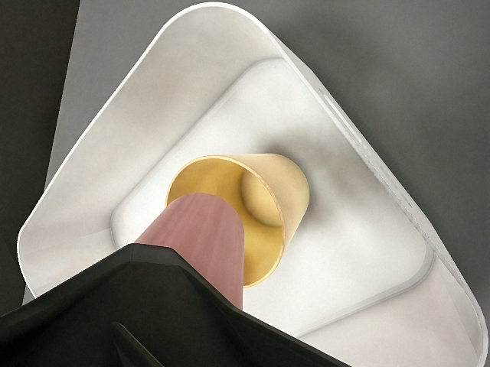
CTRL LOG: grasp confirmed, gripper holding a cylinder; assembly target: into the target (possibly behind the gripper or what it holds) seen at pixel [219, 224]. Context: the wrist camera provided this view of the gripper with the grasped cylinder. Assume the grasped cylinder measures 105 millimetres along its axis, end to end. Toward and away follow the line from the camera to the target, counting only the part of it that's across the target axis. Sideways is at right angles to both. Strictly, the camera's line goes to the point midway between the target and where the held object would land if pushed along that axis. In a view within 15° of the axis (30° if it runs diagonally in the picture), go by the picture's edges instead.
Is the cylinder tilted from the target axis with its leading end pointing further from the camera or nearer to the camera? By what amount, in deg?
24 deg further

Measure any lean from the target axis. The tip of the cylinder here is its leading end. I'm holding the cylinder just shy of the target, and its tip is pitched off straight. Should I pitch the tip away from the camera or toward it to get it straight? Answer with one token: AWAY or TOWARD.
TOWARD

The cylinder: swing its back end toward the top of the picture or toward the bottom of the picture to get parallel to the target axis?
Up

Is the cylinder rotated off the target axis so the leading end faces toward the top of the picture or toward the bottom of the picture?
Up
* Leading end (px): [200, 235]
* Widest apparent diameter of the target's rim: 134 px
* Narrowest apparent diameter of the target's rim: 107 px
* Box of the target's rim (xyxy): [166, 158, 281, 286]
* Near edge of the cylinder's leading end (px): [234, 208]
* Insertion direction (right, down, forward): [0.46, -0.22, 0.86]
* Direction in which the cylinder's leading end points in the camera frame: [0.01, -0.19, 0.98]
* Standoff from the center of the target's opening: 17.3 mm
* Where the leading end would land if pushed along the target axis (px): [218, 223]
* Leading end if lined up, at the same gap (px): [201, 235]
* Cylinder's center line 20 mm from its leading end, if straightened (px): [175, 250]
